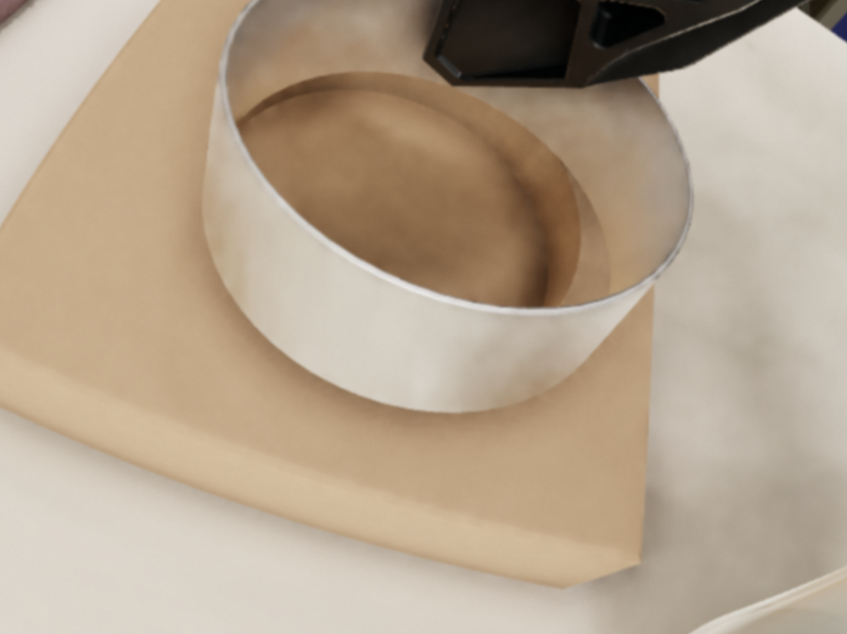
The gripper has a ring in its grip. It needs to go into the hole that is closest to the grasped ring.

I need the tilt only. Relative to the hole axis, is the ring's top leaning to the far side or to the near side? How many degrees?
5° to the far side
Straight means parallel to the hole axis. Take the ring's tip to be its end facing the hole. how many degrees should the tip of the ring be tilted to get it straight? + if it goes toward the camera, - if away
-5°
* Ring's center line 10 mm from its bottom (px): (449, 150)
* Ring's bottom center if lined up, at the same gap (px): (424, 137)
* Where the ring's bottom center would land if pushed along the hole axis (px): (399, 255)
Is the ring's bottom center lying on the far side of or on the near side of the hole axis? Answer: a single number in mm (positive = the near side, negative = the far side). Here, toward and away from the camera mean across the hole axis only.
10.5
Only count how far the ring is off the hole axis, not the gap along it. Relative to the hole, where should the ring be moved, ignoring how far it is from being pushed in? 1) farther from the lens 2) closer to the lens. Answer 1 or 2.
1
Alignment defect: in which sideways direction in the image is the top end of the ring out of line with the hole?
Left
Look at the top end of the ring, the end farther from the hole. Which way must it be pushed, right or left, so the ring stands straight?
Right
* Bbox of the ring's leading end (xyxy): [202, 69, 614, 412]
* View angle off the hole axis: 40°
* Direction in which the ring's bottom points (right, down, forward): [-0.42, 0.62, 0.66]
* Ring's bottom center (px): (421, 213)
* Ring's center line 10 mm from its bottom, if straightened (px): (451, 157)
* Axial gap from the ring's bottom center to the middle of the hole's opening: 8.9 mm
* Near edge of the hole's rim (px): (323, 342)
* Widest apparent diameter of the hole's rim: 391 px
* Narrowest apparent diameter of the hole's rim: 305 px
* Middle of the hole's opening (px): (403, 181)
